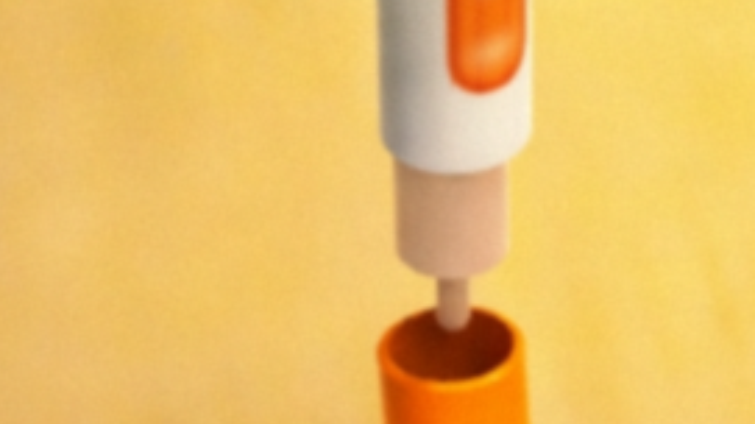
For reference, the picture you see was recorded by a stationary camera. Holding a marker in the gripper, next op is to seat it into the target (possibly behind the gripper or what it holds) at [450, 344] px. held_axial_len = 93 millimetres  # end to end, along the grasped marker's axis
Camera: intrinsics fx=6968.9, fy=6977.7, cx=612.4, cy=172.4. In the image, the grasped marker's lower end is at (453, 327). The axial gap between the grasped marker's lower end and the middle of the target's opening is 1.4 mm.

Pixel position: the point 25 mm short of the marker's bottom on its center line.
(447, 35)

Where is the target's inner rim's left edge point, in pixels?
(386, 349)

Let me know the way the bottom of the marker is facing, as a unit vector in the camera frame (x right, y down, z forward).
[0.00, 0.80, 0.60]

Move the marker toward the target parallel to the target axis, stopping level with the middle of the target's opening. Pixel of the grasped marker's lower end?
(454, 343)

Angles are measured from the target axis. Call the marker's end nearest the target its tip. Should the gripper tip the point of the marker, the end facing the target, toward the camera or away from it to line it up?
Toward the camera

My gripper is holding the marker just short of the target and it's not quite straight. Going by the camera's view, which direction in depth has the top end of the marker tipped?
Toward the camera
